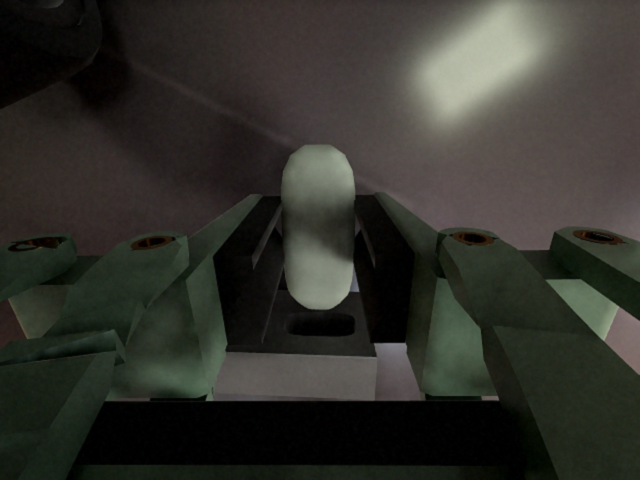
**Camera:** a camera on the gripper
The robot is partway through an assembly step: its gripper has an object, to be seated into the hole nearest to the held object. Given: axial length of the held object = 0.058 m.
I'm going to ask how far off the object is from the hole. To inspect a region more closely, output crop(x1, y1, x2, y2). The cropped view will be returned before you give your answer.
crop(180, 140, 440, 400)
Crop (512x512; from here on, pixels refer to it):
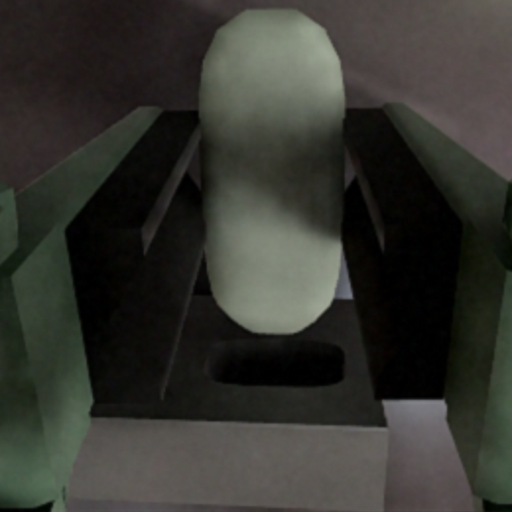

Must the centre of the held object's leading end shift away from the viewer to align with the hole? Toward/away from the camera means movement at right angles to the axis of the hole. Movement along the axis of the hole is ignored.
no

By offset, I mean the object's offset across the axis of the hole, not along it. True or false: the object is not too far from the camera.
False

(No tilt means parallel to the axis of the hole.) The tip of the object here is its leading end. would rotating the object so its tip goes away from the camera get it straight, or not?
yes

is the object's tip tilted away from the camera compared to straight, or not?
no

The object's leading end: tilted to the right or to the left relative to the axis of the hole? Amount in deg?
0 deg
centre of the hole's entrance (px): (275, 361)
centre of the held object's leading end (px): (274, 329)
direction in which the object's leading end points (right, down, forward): [0.01, 0.96, 0.28]
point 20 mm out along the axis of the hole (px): (273, 266)
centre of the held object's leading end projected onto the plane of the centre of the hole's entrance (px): (274, 344)
